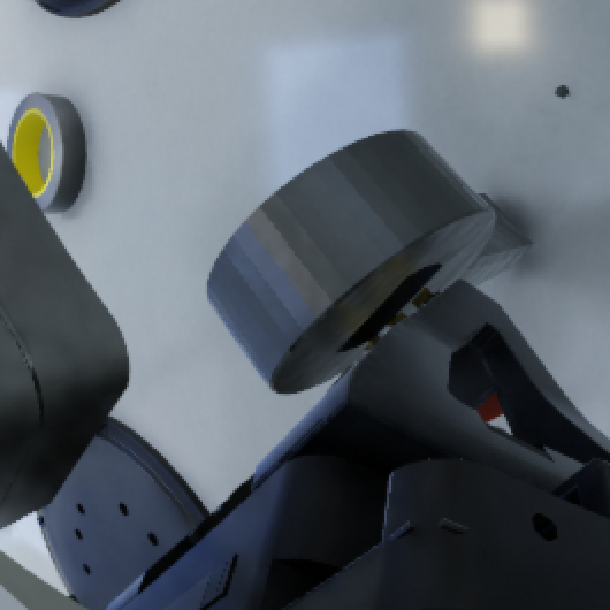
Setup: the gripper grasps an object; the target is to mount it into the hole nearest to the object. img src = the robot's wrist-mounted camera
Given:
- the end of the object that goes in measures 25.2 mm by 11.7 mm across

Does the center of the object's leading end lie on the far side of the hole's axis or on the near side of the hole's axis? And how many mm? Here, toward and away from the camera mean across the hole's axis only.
Unclear from this view: somewhere between 0.0 mm and 10.0 mm to the far side. A closer look or another angle would help.

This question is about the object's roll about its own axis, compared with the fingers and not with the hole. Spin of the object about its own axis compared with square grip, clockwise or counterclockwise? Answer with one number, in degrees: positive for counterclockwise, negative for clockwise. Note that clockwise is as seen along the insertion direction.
-10

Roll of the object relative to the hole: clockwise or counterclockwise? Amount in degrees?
clockwise, 9°

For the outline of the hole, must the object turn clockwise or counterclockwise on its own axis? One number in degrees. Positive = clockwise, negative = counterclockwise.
-9

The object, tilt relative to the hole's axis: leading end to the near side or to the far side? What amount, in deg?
near side, 5°

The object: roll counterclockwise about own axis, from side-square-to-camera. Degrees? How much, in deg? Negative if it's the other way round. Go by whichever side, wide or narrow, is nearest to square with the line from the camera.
22
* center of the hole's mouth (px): (389, 309)
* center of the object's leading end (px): (394, 318)
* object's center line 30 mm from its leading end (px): (490, 413)
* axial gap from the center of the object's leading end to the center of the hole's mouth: 1.3 mm
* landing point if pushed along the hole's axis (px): (390, 314)
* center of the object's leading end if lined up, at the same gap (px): (393, 313)
